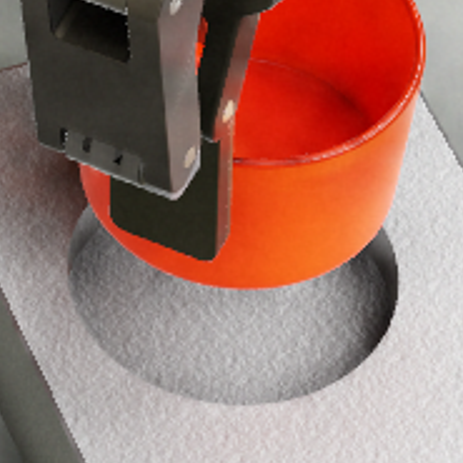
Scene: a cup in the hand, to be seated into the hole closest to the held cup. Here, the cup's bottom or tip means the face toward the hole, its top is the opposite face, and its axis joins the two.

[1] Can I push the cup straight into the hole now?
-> No. Move the cup 1 mm right and 12 mm closer to the camera. Then slide it straight in.
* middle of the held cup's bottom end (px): (237, 174)
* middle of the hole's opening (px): (233, 272)
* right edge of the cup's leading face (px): (392, 192)
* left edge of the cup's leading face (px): (81, 155)
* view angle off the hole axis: 39 deg
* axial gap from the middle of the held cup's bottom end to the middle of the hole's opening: 16 mm
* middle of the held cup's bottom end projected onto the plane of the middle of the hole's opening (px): (231, 225)
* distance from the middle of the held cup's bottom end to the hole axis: 12 mm
